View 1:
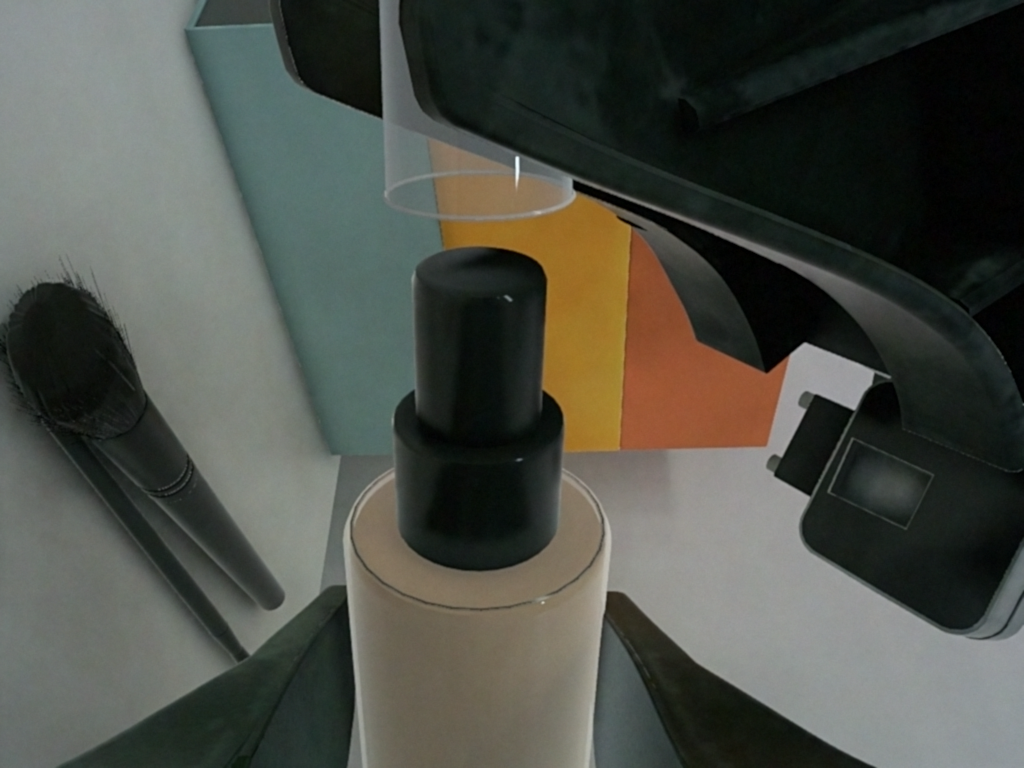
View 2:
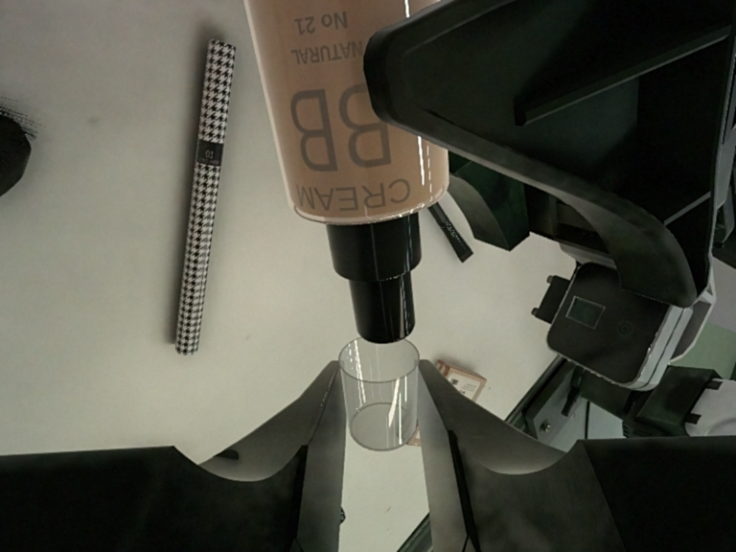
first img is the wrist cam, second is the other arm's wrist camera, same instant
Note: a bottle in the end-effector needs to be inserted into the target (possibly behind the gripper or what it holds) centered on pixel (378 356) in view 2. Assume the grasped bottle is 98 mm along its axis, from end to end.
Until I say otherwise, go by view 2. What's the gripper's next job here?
Swing the bottle's back end 4.4 deg to the right, pivoting on its leading end. Move the bottle 2.4 mm to the left. Then slide it straight in.
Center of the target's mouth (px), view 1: [479, 195]
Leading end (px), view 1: [480, 267]
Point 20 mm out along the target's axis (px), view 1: [481, 350]
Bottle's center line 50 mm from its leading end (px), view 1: [477, 585]
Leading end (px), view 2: [386, 328]
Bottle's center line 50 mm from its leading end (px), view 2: [361, 143]
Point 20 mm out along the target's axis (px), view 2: [375, 292]
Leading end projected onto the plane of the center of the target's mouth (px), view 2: [387, 352]
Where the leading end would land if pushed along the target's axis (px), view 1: [479, 201]
